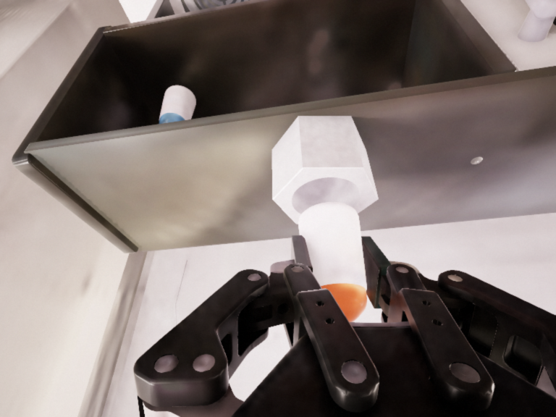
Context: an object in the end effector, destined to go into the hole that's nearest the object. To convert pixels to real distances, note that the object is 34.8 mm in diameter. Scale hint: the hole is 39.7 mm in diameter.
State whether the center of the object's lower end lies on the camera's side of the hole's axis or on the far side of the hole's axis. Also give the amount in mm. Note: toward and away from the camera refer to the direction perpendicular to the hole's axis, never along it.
Far side, 7.0 mm

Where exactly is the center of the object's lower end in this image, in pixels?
(327, 216)

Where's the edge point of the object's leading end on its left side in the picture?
(299, 220)

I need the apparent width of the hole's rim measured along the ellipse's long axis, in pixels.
69 px

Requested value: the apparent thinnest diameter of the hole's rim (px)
40 px

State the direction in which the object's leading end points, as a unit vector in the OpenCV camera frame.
[-0.01, -0.83, 0.56]

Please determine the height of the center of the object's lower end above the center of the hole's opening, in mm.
7.4 mm

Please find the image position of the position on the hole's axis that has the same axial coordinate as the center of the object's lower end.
(327, 210)

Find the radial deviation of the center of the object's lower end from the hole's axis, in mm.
7.0 mm
